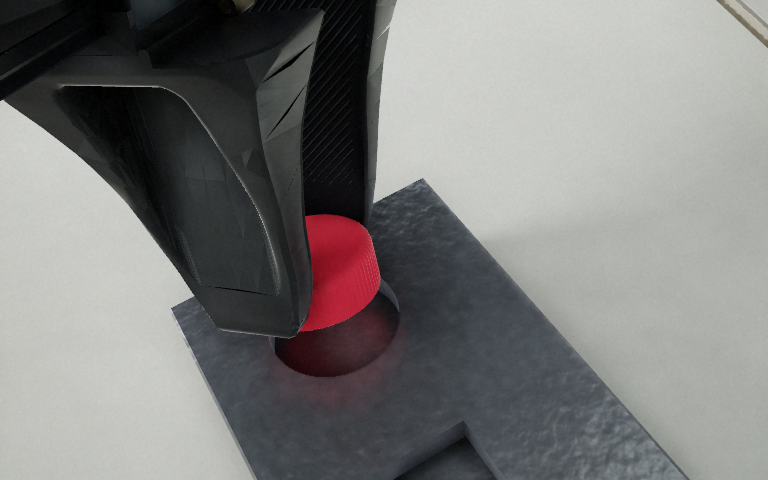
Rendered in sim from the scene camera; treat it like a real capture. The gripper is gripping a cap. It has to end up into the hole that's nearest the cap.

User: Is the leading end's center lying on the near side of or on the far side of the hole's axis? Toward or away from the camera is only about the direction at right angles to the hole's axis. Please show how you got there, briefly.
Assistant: Leading end at (315, 289), hole at (333, 318)
Gap along the axis ≈ 6.2 mm
Pushed straight in, it lands at (321, 304)
Its miss has a component of 17.1 px to the far side
Scale that way ≈ 3.45 px/mm
Offset = 17.1 / 3.45 = 5.0 mm
Answer: Far side
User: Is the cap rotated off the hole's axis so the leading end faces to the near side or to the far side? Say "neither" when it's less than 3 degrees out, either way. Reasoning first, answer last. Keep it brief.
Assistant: If it were straight, the cap would be seen about 38° from end-on
It's seen about 55° from end-on
Its top leans 55 - 38 = 17° to the far side, so its leading end points to the near side
Answer: Near side
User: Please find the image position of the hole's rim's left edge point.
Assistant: (268, 340)
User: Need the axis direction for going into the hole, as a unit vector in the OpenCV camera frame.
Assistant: [0.14, 0.63, 0.76]
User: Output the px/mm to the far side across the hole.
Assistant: 3.5
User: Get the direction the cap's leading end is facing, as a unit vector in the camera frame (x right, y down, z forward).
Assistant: [0.18, 0.82, 0.54]
